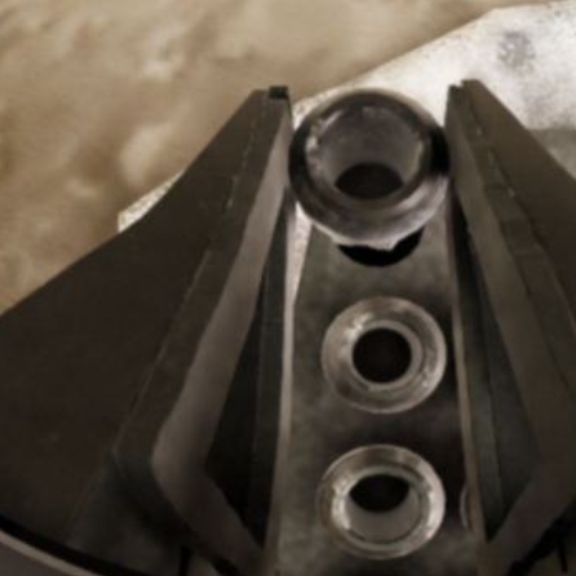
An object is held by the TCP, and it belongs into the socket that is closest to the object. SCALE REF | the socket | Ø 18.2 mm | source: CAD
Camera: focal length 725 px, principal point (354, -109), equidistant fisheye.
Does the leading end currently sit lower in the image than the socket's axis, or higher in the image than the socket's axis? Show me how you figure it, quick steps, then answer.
Leading end at (369, 203), socket at (377, 222)
Gap along the axis ≈ 27.8 mm
Pushed straight in, it lands at (367, 233)
Its miss has a component of 11.1 px down in the image
Scale that way ≈ 4.82 px/mm
Offset = 11.1 / 4.82 = 2.3 mm
So: lower
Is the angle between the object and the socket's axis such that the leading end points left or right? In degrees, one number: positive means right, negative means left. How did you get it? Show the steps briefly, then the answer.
Leading end at (369, 203)
20 mm back along its center line: (368, 168)
If it were straight, that would be at (371, 170)
The difference has a component of 2.3 px left
At about 7.36 px/mm, that's 2.3 / 7.36 = 0.3 mm
Its tail end leans asin(0.3 / 20) = 1° that way, so its leading end points right
So: 1
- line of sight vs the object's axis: 14°
